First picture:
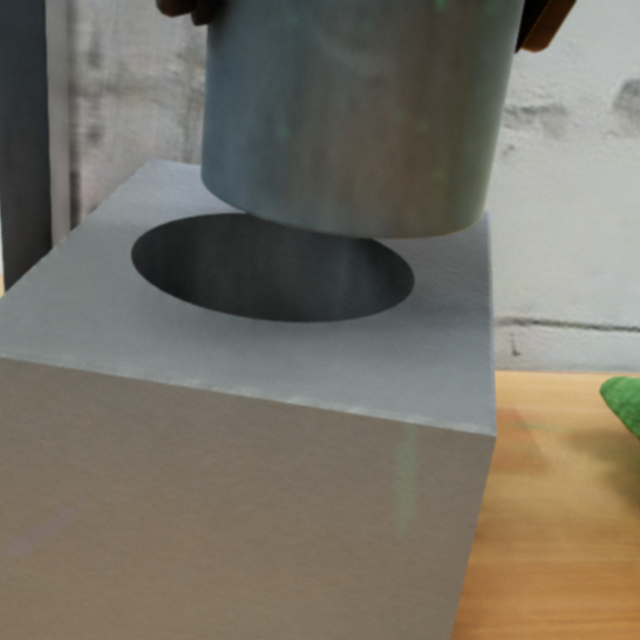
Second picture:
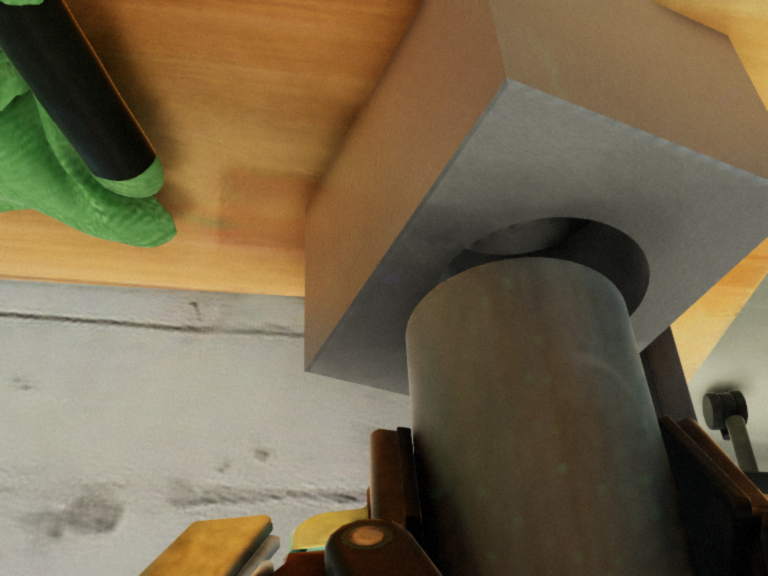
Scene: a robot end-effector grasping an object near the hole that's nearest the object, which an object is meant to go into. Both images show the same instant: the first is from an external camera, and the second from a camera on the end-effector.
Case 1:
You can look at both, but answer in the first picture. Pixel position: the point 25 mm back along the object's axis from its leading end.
(364,14)

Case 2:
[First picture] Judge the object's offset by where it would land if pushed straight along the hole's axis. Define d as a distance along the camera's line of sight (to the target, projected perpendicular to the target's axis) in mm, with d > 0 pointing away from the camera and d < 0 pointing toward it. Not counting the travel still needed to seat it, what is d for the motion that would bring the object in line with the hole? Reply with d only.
2.6

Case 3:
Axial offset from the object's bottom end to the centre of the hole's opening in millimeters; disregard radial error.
13.5 mm

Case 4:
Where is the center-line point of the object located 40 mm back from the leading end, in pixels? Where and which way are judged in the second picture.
(547,520)

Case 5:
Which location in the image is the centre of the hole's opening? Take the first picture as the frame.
(275,261)

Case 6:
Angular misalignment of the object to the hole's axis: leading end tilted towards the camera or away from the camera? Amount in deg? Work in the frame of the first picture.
towards, 1 deg

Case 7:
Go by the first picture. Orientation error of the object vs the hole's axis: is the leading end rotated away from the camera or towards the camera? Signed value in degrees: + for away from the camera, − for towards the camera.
-1

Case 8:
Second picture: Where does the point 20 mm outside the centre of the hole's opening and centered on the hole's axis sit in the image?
(557,371)

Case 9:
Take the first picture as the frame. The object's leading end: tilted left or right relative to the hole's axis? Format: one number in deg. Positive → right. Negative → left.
0

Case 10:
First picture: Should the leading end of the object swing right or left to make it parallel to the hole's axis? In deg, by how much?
0 deg

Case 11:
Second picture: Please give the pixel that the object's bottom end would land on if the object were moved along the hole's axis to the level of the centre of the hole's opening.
(505,277)

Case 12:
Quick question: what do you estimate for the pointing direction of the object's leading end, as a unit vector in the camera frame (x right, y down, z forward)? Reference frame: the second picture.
[-0.04, -0.77, 0.64]

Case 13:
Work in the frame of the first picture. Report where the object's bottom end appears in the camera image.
(343,191)

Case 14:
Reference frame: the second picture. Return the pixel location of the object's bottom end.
(515,329)

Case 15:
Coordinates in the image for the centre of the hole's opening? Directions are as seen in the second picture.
(541,293)

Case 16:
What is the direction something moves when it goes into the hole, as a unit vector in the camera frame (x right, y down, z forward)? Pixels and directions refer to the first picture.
[-0.13, 0.84, 0.52]

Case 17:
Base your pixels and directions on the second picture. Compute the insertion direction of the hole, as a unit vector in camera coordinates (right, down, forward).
[-0.05, -0.75, 0.66]

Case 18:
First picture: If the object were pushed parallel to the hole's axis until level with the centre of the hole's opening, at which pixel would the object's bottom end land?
(334,274)

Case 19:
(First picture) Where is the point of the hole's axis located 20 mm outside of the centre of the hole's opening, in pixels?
(286,135)

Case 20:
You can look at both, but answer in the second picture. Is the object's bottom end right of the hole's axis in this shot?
no

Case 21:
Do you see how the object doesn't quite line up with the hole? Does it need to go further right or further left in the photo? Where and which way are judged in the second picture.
It needs to go further right.
